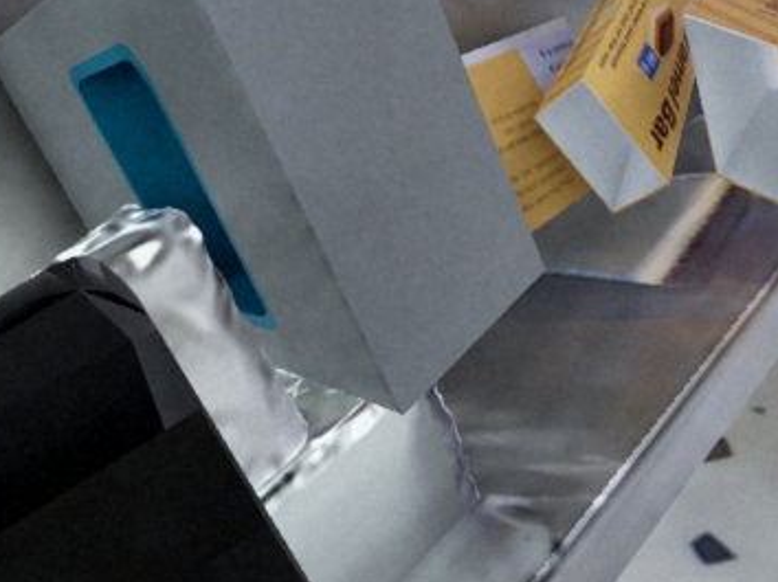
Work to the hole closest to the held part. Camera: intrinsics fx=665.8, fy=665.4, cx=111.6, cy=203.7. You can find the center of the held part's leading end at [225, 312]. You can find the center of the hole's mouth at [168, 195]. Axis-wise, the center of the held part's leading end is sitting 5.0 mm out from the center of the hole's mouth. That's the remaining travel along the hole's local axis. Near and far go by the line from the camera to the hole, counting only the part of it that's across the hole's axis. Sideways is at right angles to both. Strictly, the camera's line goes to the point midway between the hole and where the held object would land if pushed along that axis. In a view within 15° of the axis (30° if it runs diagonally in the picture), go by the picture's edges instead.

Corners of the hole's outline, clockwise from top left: [73, 81], [133, 55], [272, 321], [194, 299]
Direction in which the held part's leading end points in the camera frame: [0.78, -0.55, 0.31]
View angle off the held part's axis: 70°
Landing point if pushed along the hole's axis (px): [242, 298]
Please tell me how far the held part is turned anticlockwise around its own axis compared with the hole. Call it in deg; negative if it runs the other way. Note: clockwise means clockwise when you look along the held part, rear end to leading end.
-1
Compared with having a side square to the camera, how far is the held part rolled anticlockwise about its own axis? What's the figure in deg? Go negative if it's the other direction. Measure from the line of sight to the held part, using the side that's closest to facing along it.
-30
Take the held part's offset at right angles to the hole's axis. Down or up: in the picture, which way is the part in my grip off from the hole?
down
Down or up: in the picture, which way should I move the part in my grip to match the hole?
up
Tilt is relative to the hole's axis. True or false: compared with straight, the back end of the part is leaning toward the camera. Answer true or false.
false
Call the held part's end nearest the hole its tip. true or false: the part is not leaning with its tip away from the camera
true
